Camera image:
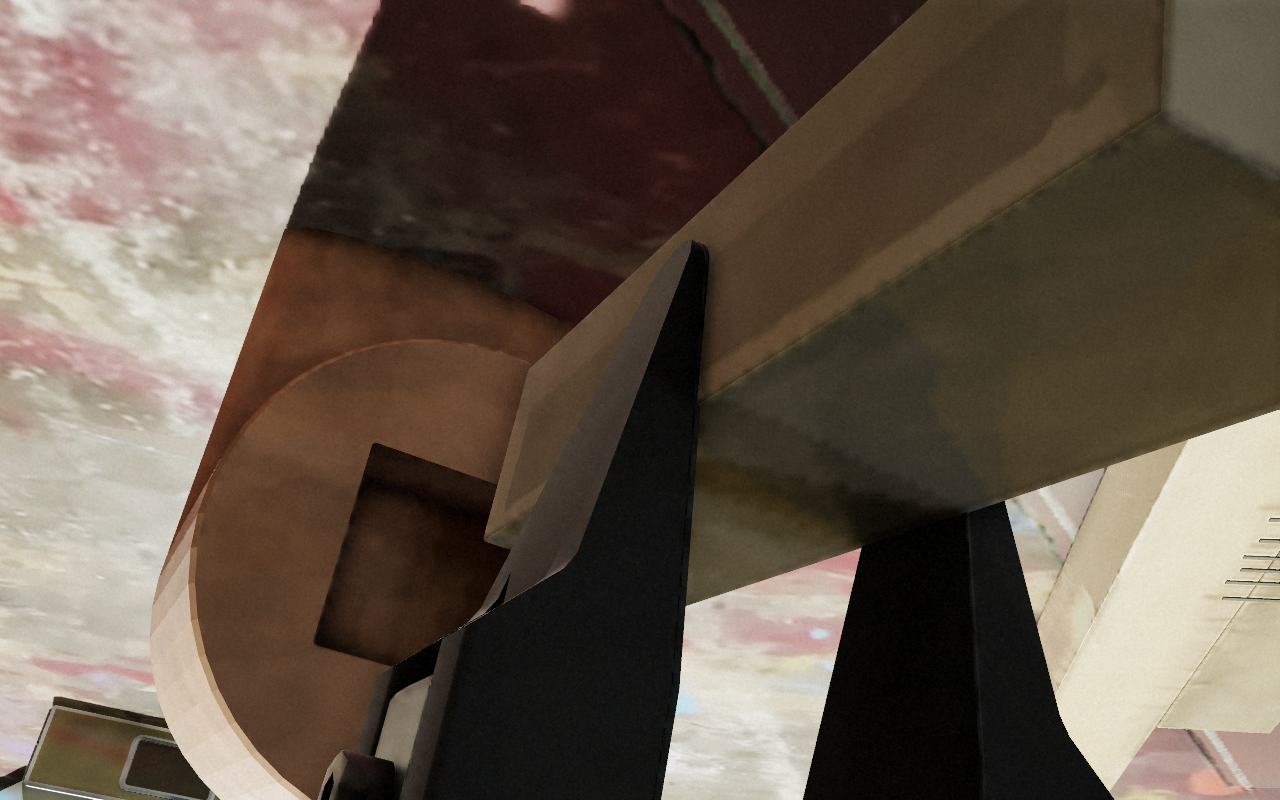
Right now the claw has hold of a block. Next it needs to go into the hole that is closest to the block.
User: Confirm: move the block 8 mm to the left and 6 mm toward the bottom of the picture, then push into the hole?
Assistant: Not yet. Swing the block's tail end 2.2° toward the top of the picture, pivoting on its leading end. Then make that move, and slide it straight in.
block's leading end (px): (606, 488)
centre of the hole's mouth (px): (459, 575)
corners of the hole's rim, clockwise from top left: (373, 441), (587, 515), (546, 710), (312, 644)
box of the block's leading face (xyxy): [481, 368, 717, 608]
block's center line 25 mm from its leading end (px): (721, 420)
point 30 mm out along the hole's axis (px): (565, 508)
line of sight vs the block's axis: 27.2°
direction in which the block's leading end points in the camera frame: [-0.42, 0.29, 0.86]
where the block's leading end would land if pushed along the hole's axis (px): (530, 535)
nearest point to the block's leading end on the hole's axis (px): (528, 531)
